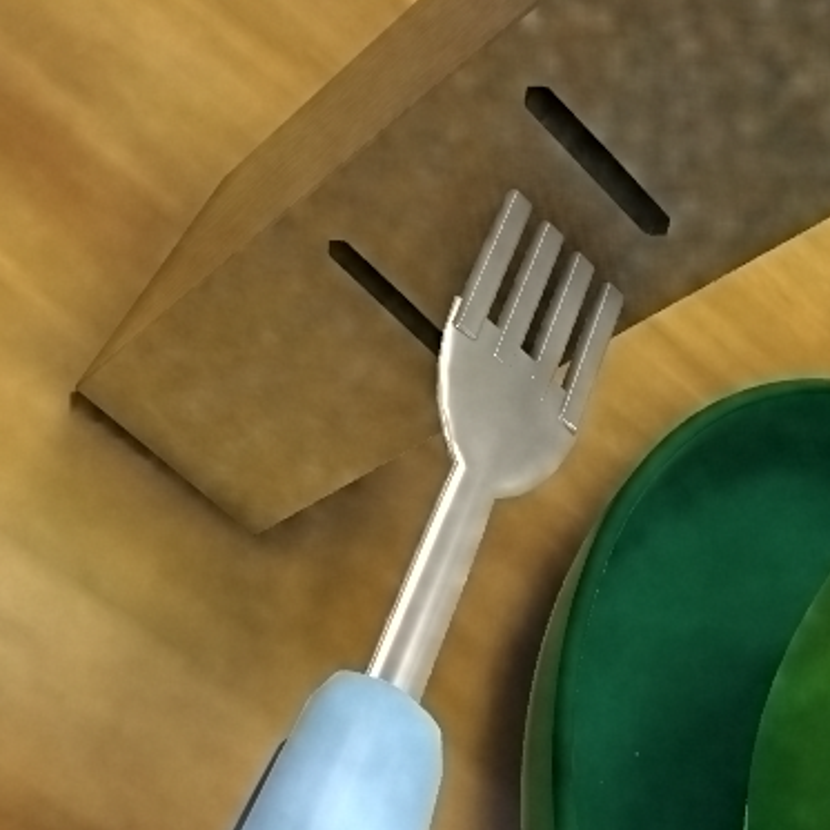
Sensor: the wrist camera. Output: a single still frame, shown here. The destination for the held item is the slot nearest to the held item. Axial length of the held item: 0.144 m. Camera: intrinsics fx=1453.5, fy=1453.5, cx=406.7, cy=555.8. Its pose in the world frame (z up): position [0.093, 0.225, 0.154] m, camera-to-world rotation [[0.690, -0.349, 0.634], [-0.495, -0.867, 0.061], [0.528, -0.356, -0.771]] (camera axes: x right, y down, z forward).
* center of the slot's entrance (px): (598, 162)
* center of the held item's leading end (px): (567, 244)
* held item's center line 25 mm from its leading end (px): (497, 423)
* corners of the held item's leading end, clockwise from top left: (504, 191), (515, 184), (627, 295), (616, 301)
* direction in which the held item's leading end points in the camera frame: [0.32, -0.79, 0.52]
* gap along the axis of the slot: 1 mm
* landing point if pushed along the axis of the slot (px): (571, 236)
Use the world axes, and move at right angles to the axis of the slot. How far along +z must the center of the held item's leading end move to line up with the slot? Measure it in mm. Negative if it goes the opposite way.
9
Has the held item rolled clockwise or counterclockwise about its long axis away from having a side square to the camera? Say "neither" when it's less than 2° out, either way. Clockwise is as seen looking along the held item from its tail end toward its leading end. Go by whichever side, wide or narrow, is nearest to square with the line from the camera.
clockwise
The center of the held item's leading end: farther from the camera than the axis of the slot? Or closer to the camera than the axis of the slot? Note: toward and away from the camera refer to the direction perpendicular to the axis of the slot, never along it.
farther
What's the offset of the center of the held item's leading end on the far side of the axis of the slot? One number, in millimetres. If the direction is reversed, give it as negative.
10
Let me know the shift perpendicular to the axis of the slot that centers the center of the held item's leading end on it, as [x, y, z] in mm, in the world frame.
[-2.0, 3.4, 9.1]
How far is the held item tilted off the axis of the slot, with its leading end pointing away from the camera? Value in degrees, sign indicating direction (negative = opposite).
-4
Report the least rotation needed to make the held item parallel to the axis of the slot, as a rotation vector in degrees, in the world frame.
[-1, 2, -3]
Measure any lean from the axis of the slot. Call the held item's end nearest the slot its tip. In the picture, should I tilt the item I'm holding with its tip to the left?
No
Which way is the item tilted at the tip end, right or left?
Left
